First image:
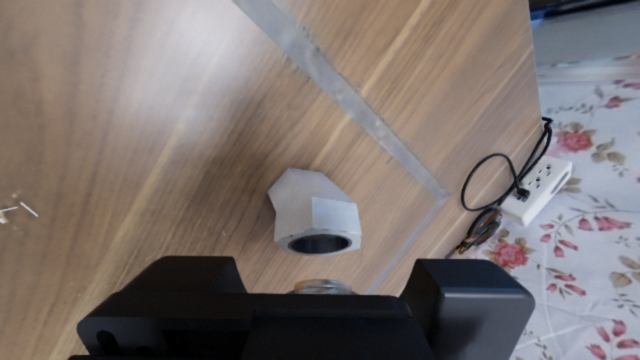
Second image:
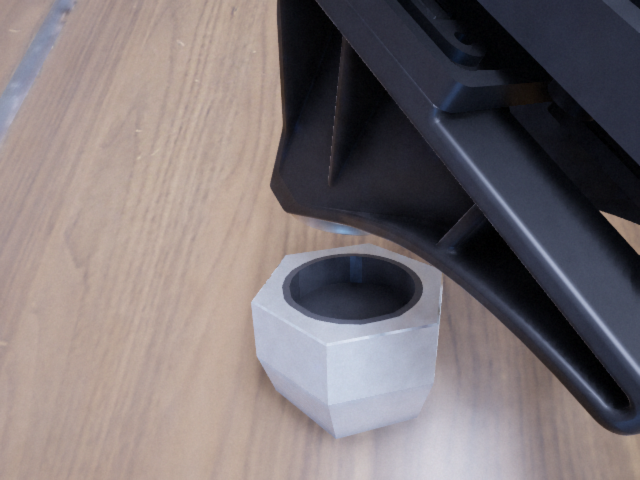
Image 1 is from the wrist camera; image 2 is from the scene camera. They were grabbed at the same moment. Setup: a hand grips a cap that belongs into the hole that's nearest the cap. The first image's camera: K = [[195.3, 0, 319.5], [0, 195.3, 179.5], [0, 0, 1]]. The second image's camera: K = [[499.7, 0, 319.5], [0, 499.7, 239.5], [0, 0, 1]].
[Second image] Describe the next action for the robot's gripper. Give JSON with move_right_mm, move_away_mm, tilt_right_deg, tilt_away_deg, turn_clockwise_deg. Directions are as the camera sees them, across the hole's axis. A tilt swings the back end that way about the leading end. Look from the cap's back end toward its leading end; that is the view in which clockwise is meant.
{"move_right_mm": 1.8, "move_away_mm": -1.0, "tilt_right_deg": -6, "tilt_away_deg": 1, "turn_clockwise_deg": 0}
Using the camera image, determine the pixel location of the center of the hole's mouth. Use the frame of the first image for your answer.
(320, 245)
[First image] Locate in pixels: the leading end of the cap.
(323, 286)
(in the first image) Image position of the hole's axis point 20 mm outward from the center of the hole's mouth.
(321, 273)
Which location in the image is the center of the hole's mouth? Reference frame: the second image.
(351, 284)
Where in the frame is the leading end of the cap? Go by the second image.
(345, 211)
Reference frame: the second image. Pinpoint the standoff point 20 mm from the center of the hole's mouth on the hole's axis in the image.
(351, 233)
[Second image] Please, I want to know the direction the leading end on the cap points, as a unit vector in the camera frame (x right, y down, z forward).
[-0.08, 0.90, 0.44]
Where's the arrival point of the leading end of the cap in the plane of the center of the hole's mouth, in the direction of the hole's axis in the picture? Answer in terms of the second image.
(346, 283)
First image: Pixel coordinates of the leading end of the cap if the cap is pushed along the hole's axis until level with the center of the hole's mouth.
(321, 246)
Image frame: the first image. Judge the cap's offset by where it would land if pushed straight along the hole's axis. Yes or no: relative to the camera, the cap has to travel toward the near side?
Yes
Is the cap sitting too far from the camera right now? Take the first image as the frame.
Yes
